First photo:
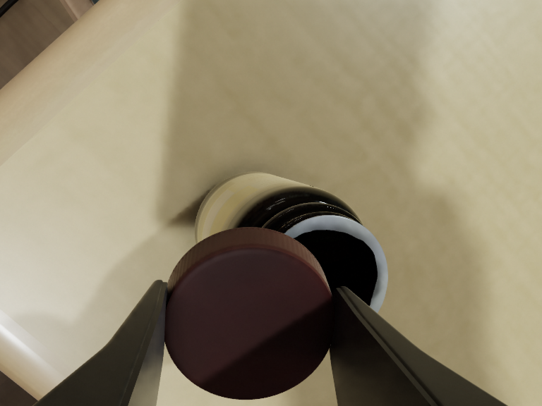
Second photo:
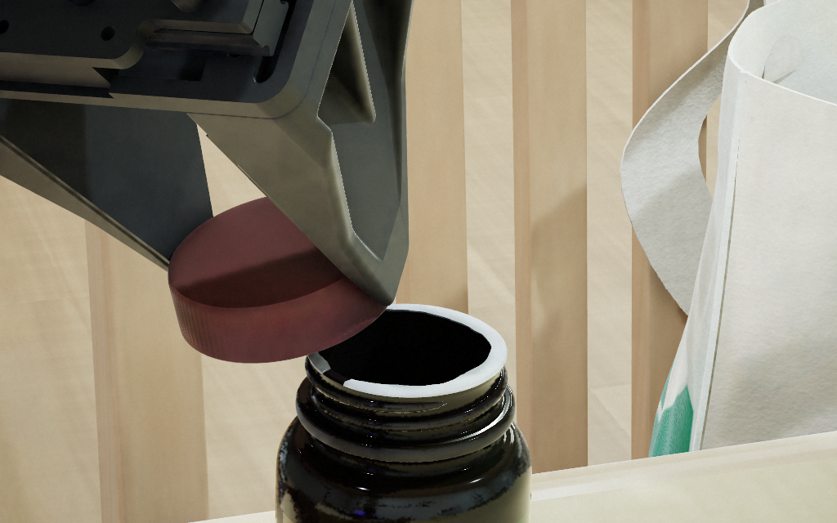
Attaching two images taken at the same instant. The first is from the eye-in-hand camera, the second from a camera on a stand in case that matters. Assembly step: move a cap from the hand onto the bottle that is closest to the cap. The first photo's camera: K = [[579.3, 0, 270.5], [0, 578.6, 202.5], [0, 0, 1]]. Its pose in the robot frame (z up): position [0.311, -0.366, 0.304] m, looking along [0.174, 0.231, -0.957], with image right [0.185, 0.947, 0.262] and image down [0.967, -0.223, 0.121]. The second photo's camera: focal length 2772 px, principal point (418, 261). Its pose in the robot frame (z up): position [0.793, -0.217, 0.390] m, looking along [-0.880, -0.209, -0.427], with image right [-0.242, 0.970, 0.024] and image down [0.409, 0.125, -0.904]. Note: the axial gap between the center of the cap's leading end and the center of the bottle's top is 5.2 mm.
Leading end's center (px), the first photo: (247, 303)
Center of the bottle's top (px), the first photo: (326, 282)
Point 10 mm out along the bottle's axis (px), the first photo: (340, 292)
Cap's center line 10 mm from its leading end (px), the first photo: (250, 324)
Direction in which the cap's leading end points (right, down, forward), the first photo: [-0.10, -0.30, 0.95]
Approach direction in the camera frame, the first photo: [-0.26, -0.12, 0.96]
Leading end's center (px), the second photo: (288, 300)
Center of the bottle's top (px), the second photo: (406, 346)
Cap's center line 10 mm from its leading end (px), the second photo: (276, 253)
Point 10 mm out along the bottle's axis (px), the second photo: (408, 296)
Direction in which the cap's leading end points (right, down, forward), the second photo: [0.20, 0.84, 0.50]
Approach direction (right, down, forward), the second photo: [-0.02, 0.90, 0.43]
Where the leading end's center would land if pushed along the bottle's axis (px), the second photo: (288, 325)
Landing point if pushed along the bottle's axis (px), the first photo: (243, 297)
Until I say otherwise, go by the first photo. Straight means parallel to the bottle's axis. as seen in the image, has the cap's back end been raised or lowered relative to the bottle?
it's been lowered.
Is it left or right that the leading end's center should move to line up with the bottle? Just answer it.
Right
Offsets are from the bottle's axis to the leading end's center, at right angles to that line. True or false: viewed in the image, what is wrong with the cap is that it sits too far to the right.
False
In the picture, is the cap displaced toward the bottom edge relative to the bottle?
Yes
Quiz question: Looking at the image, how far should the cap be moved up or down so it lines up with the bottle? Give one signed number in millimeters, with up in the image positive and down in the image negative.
+2.5 mm
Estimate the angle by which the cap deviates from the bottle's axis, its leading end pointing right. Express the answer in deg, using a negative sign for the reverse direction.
9.4
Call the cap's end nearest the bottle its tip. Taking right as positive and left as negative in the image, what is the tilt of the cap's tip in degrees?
9.4°
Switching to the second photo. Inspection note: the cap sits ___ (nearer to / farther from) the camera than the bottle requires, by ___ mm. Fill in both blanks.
Farther from, 7.7 mm
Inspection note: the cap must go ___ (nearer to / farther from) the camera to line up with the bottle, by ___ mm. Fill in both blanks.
Nearer to, 7.7 mm
